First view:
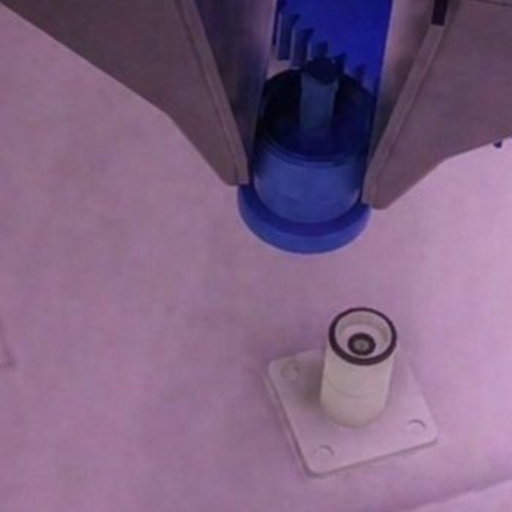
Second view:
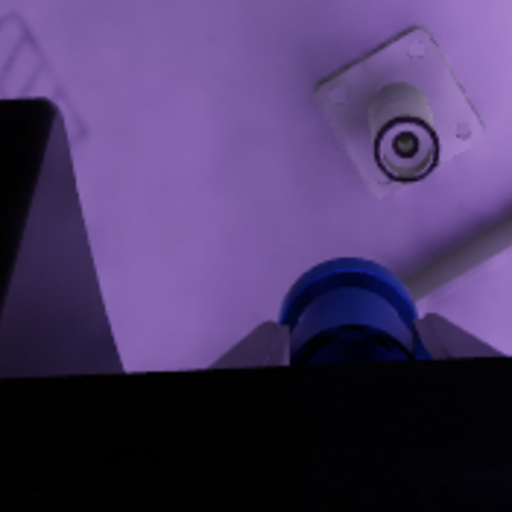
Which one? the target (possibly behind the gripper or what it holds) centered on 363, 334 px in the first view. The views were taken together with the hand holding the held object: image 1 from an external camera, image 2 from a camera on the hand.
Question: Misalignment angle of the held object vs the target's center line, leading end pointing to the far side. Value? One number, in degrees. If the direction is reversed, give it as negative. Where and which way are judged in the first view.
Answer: 0

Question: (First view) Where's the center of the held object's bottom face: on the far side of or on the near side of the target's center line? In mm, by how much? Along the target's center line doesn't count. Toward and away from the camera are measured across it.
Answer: near side, 6 mm

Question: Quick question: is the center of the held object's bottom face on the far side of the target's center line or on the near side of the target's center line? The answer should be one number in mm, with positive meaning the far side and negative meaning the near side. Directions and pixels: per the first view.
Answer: -6

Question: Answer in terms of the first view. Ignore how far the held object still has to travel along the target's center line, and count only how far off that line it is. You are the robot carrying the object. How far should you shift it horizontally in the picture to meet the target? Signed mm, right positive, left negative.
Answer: +9 mm

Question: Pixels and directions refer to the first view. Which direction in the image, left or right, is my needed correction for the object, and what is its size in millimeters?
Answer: Right, 9 mm
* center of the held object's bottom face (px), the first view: [305, 202]
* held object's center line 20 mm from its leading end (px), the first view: [319, 83]
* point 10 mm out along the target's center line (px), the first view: [370, 287]
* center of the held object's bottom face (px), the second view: [348, 326]
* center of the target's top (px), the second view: [406, 150]
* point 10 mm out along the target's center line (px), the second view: [412, 178]
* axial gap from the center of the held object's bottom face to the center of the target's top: 33 mm
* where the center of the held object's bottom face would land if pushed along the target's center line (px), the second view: [342, 207]
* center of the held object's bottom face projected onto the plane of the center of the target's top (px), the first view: [286, 369]

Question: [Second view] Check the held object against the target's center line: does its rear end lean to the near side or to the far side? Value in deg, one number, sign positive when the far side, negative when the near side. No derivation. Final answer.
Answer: 0

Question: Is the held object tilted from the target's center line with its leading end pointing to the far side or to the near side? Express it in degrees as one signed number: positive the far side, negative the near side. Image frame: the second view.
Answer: 0

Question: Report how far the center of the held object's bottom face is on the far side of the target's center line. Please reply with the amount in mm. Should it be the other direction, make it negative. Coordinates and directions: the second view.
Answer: 6

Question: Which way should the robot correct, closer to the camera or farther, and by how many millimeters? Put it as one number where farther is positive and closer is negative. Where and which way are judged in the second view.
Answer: -6 mm
